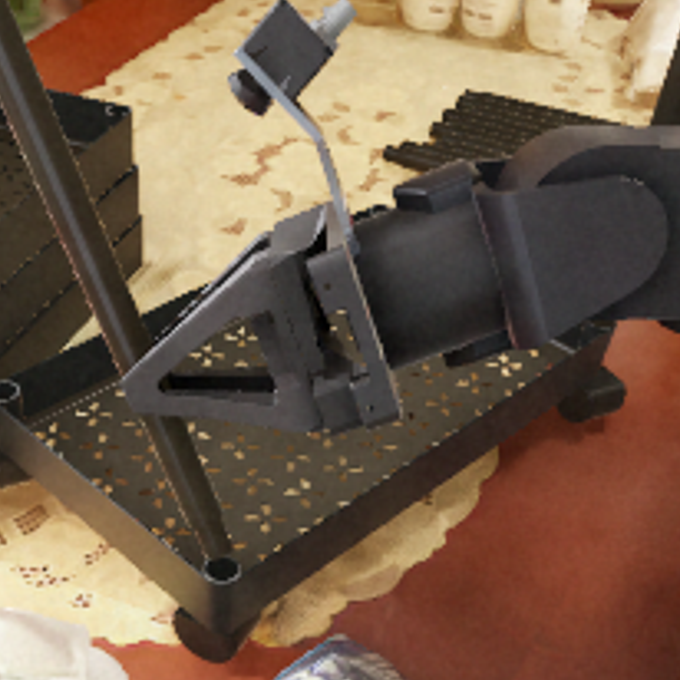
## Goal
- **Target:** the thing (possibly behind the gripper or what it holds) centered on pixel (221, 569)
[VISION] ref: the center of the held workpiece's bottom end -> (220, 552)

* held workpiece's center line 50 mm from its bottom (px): (177, 452)
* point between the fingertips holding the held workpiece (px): (130, 390)
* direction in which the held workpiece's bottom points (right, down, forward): [0.35, 0.82, 0.45]
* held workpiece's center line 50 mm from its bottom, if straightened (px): (221, 466)
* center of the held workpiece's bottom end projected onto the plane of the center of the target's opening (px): (220, 557)

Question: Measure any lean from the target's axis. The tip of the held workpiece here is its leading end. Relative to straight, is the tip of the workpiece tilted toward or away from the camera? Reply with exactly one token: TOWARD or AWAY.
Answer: TOWARD

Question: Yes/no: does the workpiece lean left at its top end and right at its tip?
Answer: yes

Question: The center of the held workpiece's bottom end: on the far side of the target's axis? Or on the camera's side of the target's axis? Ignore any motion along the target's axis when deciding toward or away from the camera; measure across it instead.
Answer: far side
